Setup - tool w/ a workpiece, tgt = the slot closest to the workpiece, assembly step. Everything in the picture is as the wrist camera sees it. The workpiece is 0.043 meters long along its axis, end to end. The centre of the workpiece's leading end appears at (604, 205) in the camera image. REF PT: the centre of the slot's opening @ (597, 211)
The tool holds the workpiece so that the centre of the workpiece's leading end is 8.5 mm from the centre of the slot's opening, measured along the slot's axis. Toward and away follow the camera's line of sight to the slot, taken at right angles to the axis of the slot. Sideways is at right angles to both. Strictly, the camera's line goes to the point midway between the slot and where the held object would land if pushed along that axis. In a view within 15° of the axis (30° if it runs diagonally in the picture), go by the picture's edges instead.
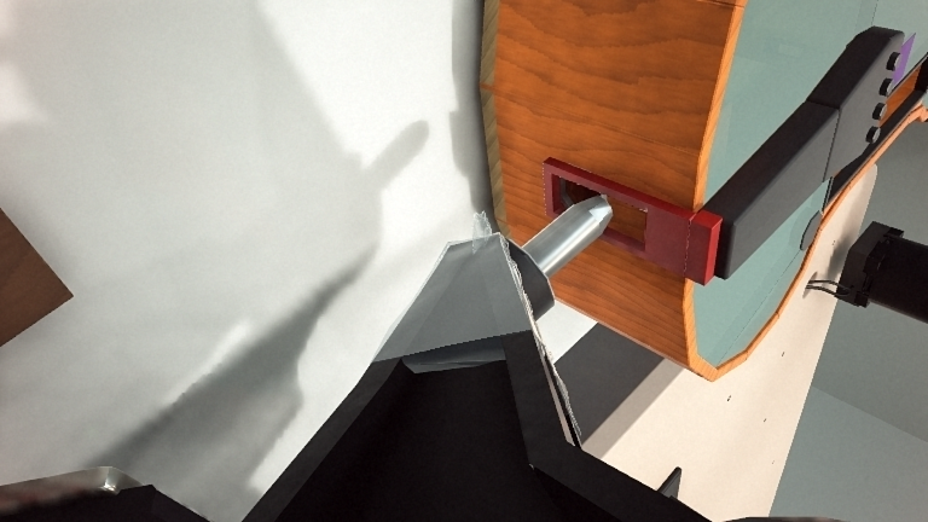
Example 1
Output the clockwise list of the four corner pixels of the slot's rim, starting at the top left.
(554, 175), (644, 212), (642, 249), (556, 210)
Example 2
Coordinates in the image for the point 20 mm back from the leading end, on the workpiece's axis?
(532, 265)
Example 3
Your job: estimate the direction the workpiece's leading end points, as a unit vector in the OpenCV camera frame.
[0.76, -0.62, 0.19]
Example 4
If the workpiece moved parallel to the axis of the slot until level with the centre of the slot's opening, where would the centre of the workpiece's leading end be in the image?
(628, 184)
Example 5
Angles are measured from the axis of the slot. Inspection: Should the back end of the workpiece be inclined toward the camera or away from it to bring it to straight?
The back end should be inclined 18° toward the camera.
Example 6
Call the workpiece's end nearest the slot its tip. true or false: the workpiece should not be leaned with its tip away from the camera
false
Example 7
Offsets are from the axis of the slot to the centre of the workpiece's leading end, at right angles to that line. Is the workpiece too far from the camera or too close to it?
Too close to the camera, by 13.4 mm.
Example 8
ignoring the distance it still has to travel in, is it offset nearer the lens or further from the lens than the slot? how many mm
nearer the lens, 13.4 mm
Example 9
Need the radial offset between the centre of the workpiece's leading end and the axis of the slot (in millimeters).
13.4 mm
